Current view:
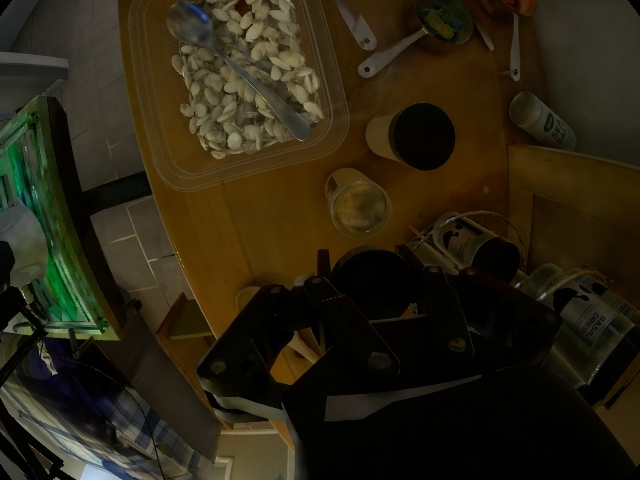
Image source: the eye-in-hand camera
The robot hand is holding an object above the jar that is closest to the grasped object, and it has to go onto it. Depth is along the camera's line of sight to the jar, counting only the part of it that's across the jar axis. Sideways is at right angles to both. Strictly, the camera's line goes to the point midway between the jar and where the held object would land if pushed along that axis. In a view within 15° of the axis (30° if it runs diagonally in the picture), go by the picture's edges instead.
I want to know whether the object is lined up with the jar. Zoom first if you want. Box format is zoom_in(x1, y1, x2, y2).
zoom_in(240, 120, 470, 350)
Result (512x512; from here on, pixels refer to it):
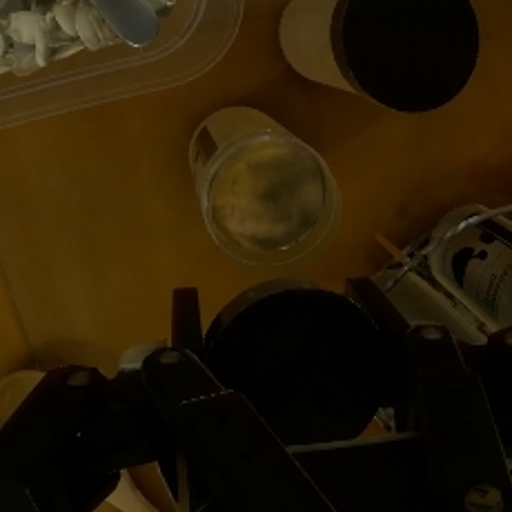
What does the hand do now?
Tilt the object's rear end 5° to the left and 10° further from the camera, pivoting on its leading end. Move the object 16.7 mm to the right and 20.9 mm nearer to the camera. Then guide it straight on.
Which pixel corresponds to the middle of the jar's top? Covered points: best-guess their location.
(278, 214)
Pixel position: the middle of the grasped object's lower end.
(287, 365)
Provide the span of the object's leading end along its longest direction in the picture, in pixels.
179 px
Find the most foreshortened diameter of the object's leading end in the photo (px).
162 px
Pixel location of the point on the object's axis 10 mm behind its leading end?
(296, 379)
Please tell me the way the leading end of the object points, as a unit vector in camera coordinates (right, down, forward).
[-0.05, -0.19, 0.98]
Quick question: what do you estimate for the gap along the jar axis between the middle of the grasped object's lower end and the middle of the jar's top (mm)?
39.7 mm
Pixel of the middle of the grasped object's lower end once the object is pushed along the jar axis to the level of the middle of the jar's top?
(259, 297)
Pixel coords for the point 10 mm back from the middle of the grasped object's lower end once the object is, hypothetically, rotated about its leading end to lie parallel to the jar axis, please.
(296, 387)
